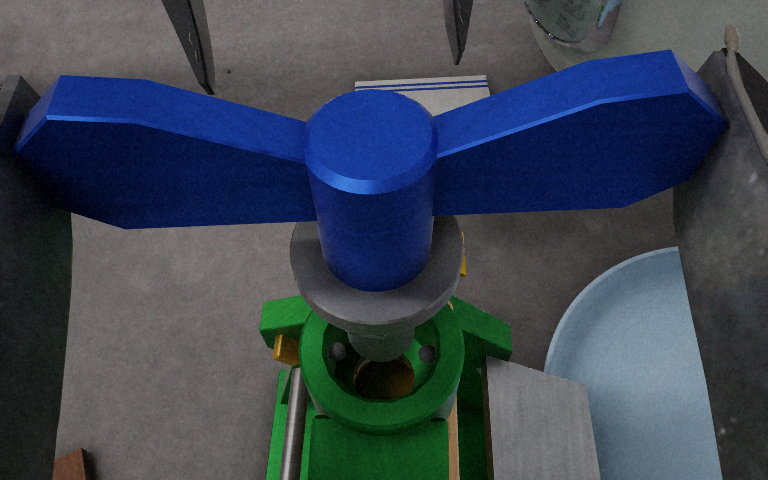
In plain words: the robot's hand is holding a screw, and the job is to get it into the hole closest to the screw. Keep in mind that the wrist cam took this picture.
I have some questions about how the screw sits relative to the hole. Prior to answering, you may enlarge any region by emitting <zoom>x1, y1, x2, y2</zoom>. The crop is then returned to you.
<zoom>270, 200, 520, 450</zoom>
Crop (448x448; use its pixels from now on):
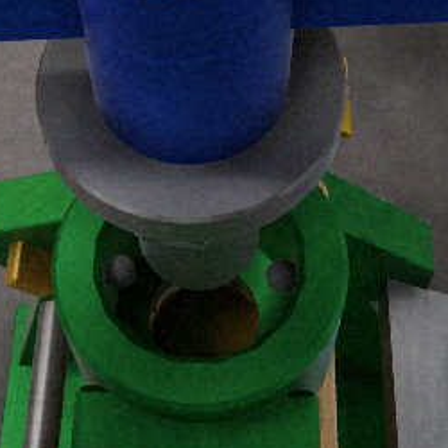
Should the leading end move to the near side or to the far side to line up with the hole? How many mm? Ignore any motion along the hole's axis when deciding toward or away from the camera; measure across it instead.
2.0 mm to the near side
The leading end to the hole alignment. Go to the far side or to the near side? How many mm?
2.0 mm to the near side
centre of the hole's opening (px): (198, 258)
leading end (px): (199, 238)
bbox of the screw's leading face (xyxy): [140, 185, 259, 295]
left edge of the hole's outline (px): (97, 265)
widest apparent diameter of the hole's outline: 201 px
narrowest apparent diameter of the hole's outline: 186 px
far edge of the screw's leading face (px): (196, 185)
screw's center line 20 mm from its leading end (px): (194, 143)
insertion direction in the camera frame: [0.02, 0.54, 0.84]
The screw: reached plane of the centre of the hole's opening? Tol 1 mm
yes
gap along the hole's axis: 0.3 mm
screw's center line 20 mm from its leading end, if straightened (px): (193, 143)
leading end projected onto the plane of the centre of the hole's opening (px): (199, 240)
